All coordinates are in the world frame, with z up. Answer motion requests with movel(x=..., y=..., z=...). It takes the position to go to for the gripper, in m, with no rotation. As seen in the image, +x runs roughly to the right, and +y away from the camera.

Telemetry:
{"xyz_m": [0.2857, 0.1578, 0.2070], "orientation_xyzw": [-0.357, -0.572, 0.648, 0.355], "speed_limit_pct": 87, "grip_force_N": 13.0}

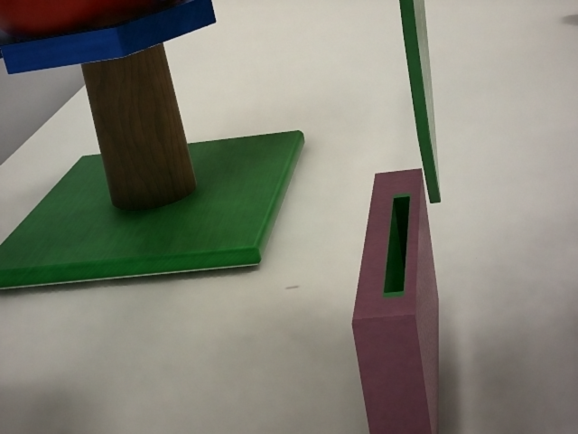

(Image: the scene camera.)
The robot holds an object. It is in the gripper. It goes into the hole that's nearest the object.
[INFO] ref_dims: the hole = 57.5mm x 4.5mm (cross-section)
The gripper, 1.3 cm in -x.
movel(x=0.2727, y=0.1578, z=0.2070)
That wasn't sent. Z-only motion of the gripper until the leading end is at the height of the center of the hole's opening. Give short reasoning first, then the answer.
Now at [0.2857, 0.1578, 0.2070]
Move by [0.0000, 0.0000, -0.0003]
x: 0.2857 + 0.0000 = 0.2857
y: 0.1578 + 0.0000 = 0.1578
z: 0.2070 - 0.0003 = 0.2067
Final answer: movel(x=0.2857, y=0.1578, z=0.2067)
